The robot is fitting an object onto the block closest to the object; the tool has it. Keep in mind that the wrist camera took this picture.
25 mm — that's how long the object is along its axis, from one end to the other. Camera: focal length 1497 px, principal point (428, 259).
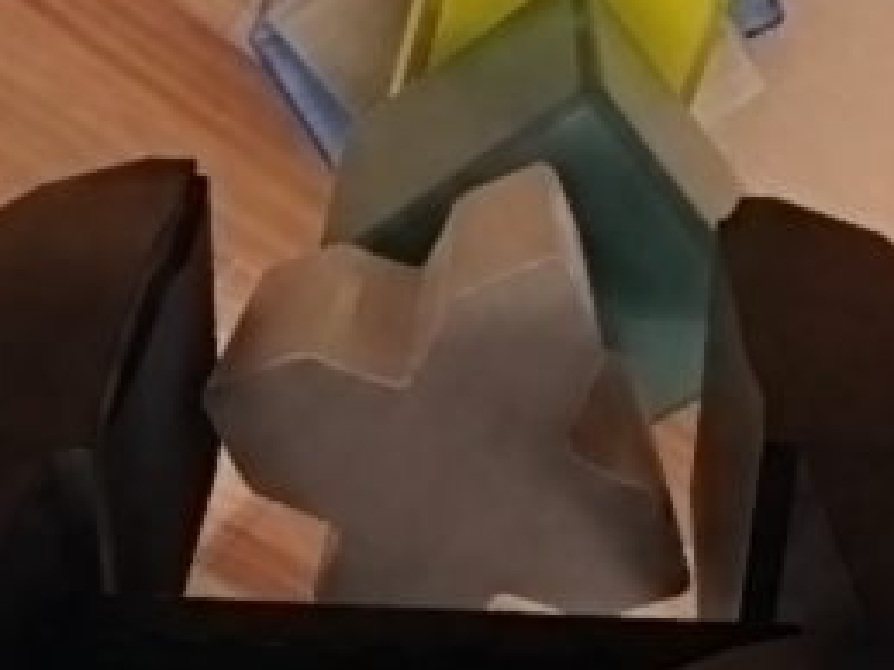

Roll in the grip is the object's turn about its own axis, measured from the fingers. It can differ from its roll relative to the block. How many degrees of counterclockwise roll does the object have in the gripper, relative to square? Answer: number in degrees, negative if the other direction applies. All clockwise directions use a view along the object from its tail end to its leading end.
24

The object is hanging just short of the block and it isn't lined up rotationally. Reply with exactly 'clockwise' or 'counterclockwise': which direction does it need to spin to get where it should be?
counterclockwise

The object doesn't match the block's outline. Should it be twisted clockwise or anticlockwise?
anticlockwise

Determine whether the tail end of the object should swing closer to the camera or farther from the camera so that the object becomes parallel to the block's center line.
farther

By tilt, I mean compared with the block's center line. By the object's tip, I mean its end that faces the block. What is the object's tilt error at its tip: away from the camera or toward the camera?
The tip is off by 13° away from the camera.

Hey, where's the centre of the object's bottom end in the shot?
(459, 354)

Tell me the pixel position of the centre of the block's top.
(553, 316)

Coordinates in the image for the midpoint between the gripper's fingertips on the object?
(459, 312)

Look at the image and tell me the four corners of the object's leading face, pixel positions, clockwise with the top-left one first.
(254, 272), (549, 156), (660, 435), (376, 537)

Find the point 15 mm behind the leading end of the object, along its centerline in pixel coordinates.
(455, 430)

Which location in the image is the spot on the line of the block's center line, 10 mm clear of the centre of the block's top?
(558, 385)

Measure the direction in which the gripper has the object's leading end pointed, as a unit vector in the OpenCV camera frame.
[0.04, -0.29, 0.96]

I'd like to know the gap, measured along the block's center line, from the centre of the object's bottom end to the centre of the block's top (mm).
6

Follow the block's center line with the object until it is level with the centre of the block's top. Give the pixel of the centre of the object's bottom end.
(461, 313)

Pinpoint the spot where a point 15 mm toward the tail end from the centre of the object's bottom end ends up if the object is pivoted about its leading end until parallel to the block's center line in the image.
(455, 472)
